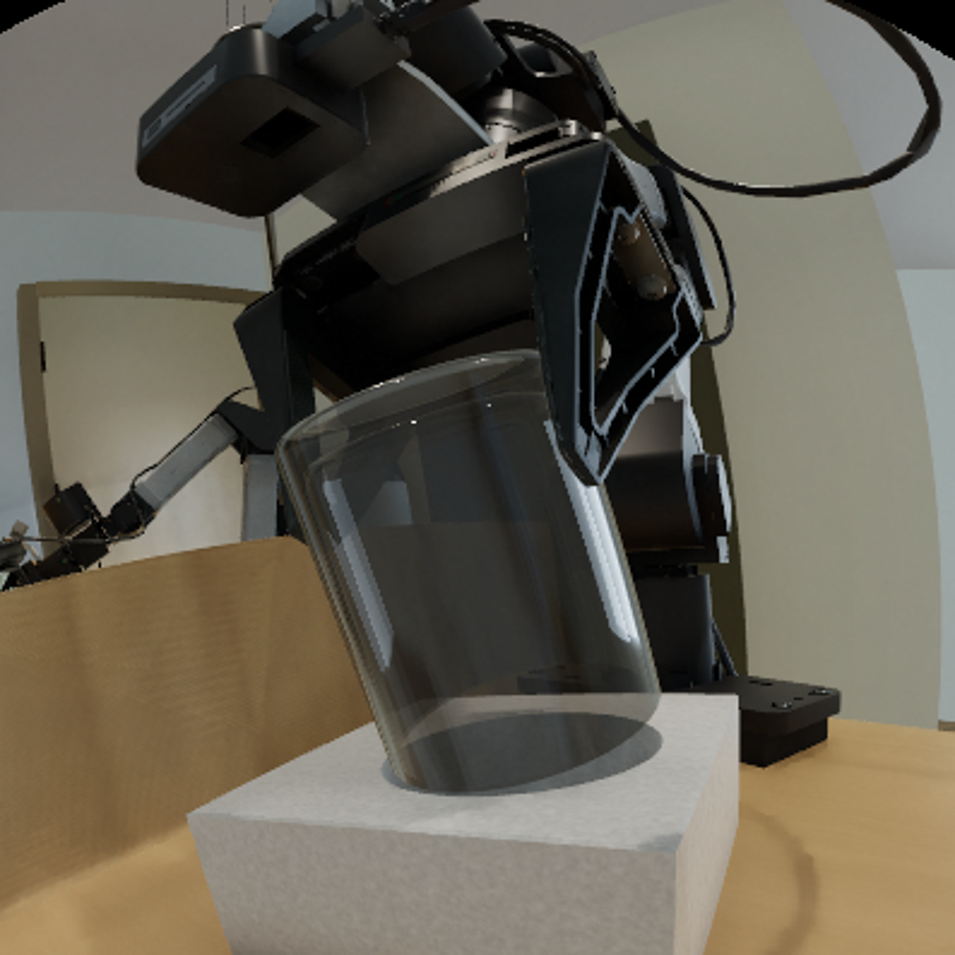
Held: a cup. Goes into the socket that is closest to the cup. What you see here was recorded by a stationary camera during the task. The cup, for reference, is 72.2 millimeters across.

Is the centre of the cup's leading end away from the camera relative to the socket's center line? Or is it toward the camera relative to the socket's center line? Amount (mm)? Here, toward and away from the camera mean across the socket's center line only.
Hard to tell from this view: somewhere between 8.0 mm toward and 2.0 mm away. A closer look or another angle would help.

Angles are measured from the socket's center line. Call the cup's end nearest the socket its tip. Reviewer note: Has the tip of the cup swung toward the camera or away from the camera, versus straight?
The tip has swung 10° away from the camera.

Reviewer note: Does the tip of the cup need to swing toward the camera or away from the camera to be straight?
The tip needs to swing 10° toward the camera.
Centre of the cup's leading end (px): (522, 715)
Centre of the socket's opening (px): (520, 746)
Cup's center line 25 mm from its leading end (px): (494, 626)
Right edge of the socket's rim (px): (659, 732)
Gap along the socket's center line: 9.4 mm
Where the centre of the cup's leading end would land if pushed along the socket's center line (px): (526, 750)
